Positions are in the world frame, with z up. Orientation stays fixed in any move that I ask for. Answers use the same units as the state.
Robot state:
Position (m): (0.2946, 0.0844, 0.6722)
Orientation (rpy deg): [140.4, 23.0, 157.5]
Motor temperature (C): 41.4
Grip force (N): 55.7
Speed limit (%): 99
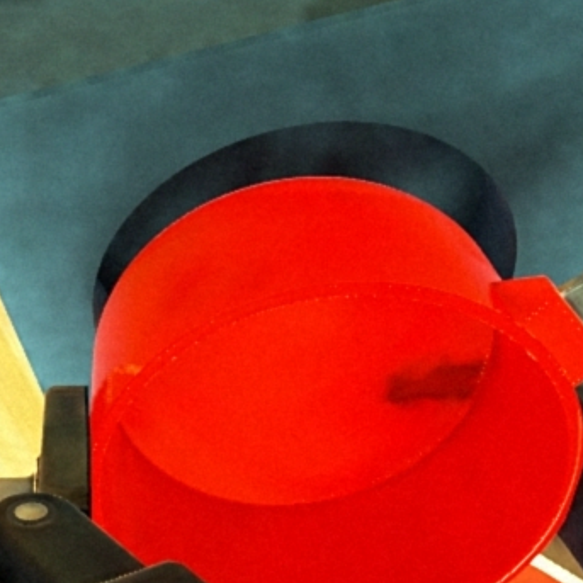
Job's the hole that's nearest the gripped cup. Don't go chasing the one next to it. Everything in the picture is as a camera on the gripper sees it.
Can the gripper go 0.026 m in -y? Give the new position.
(0.2946, 0.0584, 0.6722)
